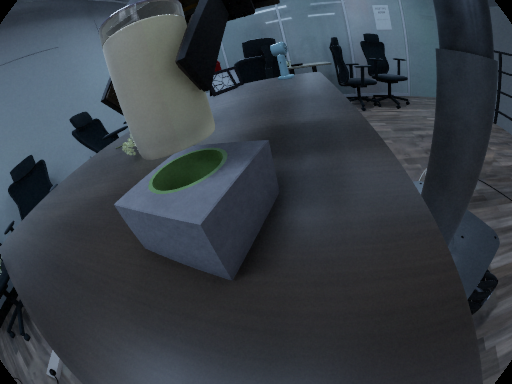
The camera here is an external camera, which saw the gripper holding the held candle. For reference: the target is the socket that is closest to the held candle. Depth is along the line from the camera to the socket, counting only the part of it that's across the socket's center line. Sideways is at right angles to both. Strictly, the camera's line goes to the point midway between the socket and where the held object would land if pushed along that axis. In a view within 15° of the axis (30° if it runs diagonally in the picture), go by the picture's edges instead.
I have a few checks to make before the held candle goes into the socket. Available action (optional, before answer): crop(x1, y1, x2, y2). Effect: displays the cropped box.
crop(70, 0, 320, 250)
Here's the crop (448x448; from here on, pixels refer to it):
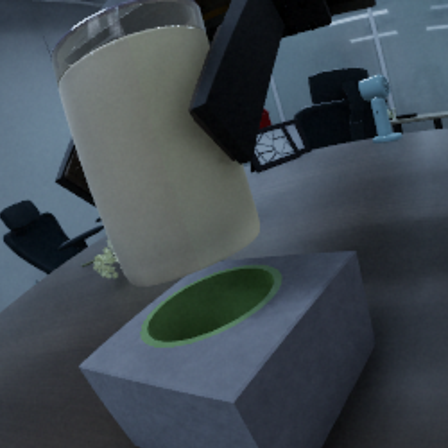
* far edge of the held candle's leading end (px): (189, 242)
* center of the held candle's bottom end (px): (194, 254)
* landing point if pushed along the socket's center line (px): (213, 300)

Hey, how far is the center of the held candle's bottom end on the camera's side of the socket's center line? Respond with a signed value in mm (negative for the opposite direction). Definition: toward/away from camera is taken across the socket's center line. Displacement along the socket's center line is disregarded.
2
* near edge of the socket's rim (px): (220, 327)
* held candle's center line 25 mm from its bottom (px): (170, 187)
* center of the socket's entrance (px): (208, 300)
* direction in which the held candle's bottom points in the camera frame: [0.22, 0.81, 0.54]
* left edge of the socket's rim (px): (147, 329)
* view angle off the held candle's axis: 77 deg

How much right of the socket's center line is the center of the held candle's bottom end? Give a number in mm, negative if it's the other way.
2

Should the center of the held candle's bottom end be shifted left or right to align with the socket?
left
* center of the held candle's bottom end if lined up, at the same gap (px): (189, 254)

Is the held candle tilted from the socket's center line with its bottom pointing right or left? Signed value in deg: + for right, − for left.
-1
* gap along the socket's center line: 19 mm

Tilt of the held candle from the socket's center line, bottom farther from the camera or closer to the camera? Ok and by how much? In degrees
1 deg closer
